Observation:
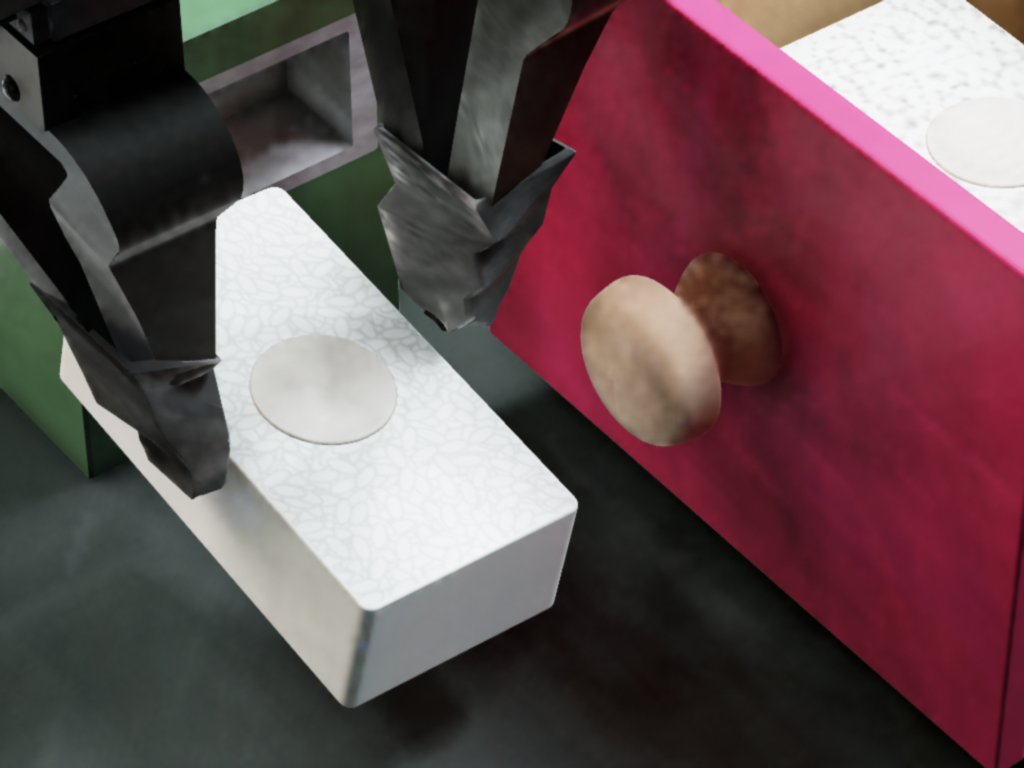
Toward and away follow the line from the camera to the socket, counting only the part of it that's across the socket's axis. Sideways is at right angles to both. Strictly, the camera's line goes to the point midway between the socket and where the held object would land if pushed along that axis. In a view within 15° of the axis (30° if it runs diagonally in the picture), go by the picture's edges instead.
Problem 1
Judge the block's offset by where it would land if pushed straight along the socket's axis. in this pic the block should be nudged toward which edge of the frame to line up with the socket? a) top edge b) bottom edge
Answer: a

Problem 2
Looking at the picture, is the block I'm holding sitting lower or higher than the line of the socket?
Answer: lower

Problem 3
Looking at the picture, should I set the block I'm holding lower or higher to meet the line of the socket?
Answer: higher

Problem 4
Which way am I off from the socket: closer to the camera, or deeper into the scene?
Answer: Closer to the camera.

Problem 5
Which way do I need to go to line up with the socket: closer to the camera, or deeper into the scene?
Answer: Deeper into the scene.

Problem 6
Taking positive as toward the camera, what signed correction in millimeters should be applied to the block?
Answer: -8.1 mm

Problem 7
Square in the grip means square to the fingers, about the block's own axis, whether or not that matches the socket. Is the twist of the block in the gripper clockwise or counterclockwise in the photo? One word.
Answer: clockwise

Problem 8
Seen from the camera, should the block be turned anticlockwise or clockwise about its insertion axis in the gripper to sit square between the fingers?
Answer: Anticlockwise

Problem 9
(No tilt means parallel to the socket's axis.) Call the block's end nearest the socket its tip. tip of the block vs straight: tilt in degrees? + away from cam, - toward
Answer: -8°

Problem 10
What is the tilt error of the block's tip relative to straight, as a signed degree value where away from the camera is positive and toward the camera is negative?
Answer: -8°

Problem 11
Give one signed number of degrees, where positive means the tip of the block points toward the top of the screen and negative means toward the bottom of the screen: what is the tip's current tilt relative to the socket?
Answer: 4

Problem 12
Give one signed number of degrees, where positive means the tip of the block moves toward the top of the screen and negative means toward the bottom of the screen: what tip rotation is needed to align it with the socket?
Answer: -4

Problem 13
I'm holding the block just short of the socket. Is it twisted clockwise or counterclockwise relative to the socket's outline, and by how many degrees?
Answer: Clockwise, 5 degrees.

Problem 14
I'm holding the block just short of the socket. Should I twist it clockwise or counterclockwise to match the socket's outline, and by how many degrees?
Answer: Counterclockwise, 5 degrees.

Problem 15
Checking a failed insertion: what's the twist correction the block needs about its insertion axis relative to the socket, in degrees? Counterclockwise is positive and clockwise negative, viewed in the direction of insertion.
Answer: 5°
